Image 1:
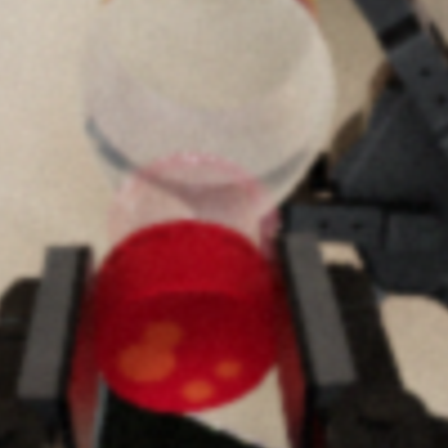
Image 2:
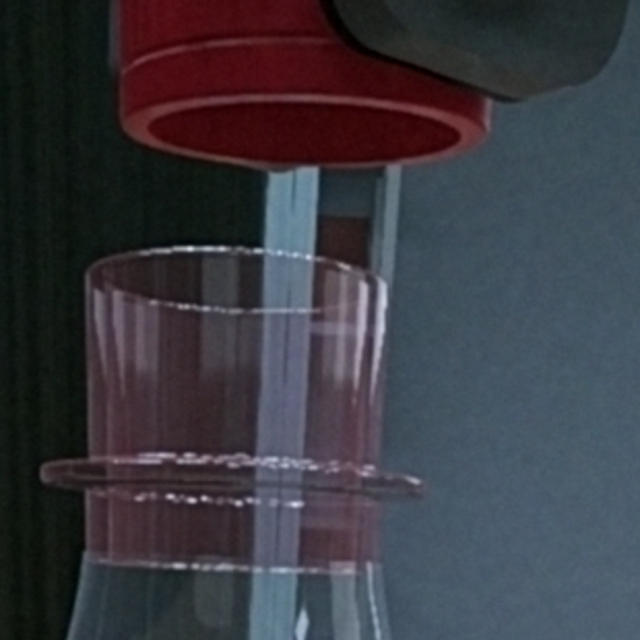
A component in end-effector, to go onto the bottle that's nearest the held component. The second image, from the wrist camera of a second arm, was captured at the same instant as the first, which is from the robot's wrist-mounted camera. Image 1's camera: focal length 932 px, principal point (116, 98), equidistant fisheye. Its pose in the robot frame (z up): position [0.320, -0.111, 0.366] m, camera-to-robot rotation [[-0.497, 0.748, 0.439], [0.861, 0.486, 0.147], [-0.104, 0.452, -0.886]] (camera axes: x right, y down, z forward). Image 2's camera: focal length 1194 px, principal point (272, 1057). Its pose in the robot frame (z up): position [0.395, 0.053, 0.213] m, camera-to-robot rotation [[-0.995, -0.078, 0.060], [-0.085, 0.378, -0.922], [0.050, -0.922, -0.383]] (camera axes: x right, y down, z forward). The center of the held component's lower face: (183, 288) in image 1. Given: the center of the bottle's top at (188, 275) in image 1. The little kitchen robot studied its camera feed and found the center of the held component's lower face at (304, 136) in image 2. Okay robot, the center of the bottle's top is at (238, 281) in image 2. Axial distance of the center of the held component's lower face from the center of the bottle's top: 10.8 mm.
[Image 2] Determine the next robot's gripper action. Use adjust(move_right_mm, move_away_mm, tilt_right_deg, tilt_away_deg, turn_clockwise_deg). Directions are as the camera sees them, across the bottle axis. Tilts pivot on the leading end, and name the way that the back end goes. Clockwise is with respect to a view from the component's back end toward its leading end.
adjust(-4.8, -2.9, 1, 6, 0)

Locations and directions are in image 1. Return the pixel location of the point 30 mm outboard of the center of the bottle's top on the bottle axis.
(180, 394)

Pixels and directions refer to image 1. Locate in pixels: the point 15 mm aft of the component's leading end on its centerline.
(187, 354)

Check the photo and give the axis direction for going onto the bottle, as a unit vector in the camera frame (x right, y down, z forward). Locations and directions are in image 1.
[0.10, -0.45, 0.89]

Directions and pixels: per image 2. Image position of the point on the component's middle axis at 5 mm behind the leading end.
(306, 56)

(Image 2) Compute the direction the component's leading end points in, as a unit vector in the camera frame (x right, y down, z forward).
[-0.03, 0.88, 0.48]

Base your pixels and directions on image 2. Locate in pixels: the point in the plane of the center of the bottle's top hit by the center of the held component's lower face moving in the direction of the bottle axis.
(296, 292)

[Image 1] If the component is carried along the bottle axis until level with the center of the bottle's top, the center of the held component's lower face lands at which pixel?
(186, 249)

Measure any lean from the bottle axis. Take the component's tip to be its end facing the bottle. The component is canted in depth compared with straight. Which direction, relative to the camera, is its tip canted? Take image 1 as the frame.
Toward the camera

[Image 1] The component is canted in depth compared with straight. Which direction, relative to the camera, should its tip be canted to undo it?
Away from the camera
